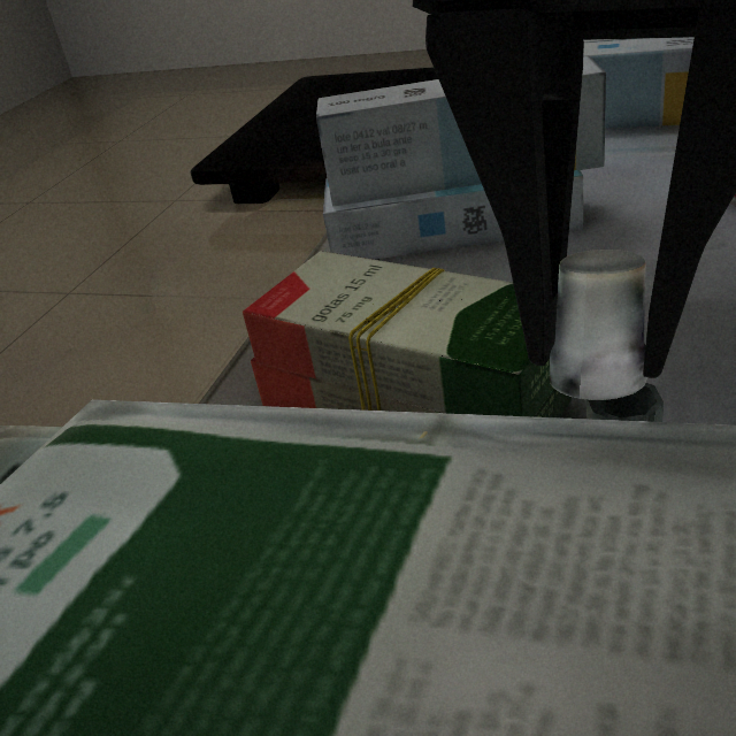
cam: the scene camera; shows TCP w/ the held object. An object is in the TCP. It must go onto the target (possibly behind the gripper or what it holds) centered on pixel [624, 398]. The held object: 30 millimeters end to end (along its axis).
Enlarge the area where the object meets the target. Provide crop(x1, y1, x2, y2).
crop(500, 230, 730, 460)
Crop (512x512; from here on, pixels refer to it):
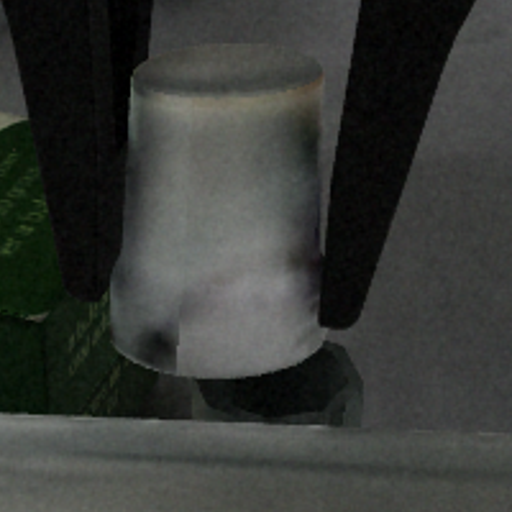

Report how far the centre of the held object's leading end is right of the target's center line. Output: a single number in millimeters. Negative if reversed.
-6

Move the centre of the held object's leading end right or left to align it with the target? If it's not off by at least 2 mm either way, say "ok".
right

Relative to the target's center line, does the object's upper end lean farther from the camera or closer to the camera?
farther

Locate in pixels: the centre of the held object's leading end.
(216,337)

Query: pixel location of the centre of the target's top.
(276,374)

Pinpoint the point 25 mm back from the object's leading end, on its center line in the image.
(225,112)

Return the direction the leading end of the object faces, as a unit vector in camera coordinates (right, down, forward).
[0.08, 0.90, 0.42]

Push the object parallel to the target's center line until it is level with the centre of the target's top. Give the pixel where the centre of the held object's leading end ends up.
(216,373)

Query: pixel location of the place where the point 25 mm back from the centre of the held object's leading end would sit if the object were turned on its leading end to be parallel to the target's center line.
(219,131)

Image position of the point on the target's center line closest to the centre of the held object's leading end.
(277,338)

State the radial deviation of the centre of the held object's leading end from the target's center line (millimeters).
6 mm
